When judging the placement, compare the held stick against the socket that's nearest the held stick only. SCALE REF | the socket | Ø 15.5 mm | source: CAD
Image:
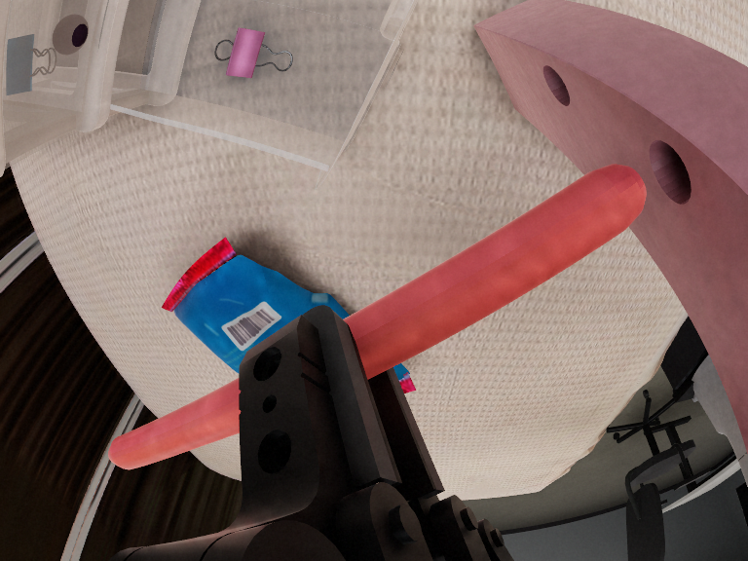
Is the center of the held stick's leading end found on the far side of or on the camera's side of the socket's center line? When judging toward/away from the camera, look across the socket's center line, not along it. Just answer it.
far side
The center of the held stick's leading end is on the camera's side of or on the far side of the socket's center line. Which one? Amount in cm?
0.3 cm to the far side
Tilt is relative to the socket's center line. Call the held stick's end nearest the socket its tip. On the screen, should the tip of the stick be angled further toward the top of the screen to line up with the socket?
No
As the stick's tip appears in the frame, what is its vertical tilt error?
Tip tilted up
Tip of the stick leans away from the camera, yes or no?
Yes
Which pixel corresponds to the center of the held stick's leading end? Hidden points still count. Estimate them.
(632, 184)
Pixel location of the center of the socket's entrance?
(669, 172)
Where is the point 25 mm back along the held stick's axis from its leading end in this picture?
(552, 235)
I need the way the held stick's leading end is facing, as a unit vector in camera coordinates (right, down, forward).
[0.85, -0.49, -0.20]
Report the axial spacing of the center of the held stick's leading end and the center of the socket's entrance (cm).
1.0
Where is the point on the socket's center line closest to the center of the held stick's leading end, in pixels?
(640, 189)
